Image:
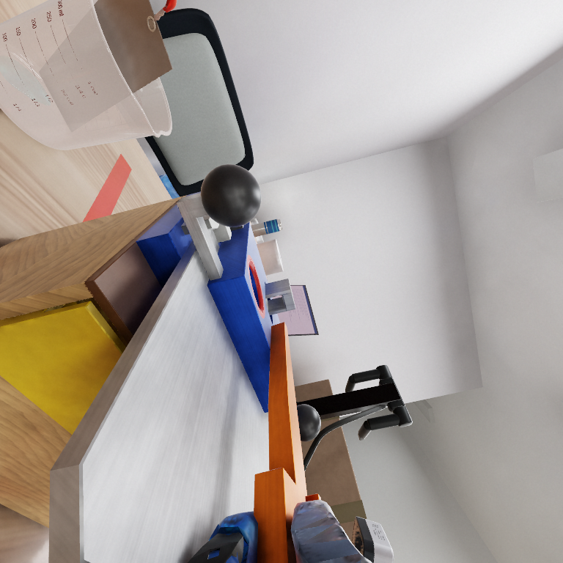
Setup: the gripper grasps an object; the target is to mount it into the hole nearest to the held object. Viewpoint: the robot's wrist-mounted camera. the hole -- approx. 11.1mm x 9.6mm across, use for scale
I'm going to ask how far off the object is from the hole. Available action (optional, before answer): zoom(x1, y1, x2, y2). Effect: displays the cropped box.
zoom(230, 280, 330, 380)
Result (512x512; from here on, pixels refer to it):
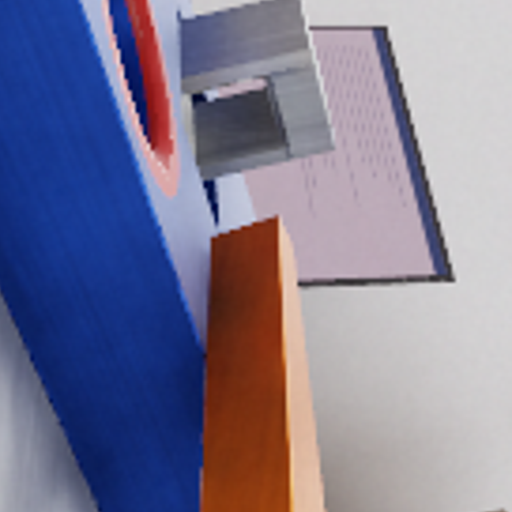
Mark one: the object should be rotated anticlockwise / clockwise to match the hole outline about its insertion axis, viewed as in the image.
clockwise
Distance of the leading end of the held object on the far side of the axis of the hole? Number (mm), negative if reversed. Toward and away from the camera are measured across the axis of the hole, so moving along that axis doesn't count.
0
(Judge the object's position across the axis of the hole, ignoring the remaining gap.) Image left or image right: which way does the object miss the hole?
Image right
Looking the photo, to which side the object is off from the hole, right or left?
Right
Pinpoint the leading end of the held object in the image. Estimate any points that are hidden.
[251, 240]
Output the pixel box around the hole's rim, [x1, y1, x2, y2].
[174, 79, 282, 163]
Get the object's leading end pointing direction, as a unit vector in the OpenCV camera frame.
[-0.06, -0.50, 0.86]
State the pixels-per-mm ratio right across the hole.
8.1
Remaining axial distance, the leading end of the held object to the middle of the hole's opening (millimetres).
23 mm
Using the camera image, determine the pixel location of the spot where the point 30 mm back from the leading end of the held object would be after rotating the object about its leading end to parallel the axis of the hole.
[274, 461]
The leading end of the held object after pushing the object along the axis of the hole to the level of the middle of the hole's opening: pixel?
[238, 120]
